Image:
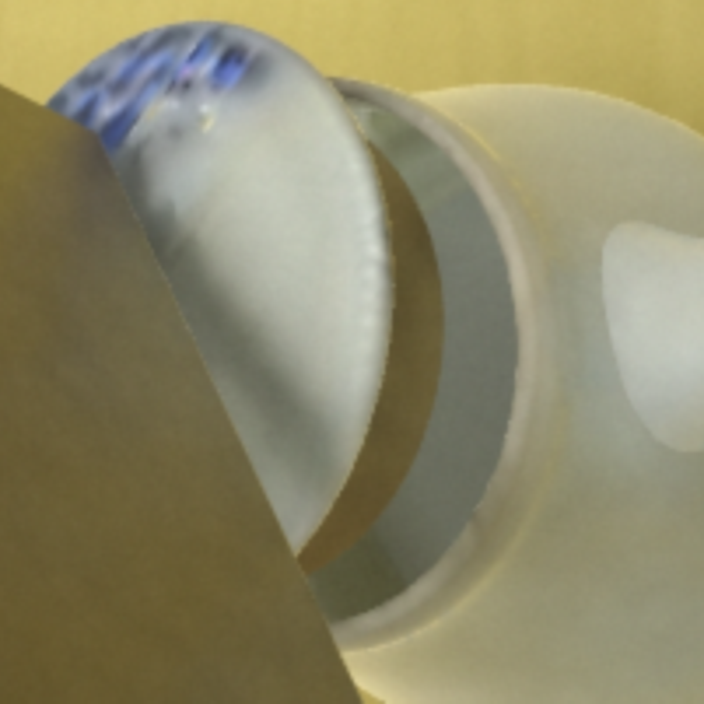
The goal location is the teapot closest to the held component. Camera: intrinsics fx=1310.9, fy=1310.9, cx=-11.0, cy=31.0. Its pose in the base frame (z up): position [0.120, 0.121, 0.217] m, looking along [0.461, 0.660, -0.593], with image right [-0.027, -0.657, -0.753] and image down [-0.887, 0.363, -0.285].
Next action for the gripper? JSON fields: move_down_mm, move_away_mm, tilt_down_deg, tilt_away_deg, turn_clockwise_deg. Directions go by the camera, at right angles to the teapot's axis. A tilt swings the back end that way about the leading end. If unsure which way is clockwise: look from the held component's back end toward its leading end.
{"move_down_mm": -0.1, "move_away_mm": -1.0, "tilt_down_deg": 2, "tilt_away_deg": -4, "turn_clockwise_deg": 0}
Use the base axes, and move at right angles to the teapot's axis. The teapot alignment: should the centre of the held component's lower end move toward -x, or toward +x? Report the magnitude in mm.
0 mm
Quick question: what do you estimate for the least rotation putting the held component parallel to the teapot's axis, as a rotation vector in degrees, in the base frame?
[3, -3, 0]
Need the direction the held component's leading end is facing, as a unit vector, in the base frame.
[-0.06, -0.05, -1.00]
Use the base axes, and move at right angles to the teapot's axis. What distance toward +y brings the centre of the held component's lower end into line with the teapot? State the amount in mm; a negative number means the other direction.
-1
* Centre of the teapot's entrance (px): (269, 342)
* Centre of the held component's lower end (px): (240, 336)
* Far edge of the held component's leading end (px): (90, 302)
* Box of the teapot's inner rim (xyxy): [87, 92, 514, 624]
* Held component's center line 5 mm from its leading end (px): (208, 327)
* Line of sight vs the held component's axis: 44 deg
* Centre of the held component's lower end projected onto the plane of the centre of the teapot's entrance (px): (262, 341)
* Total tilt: 4 deg
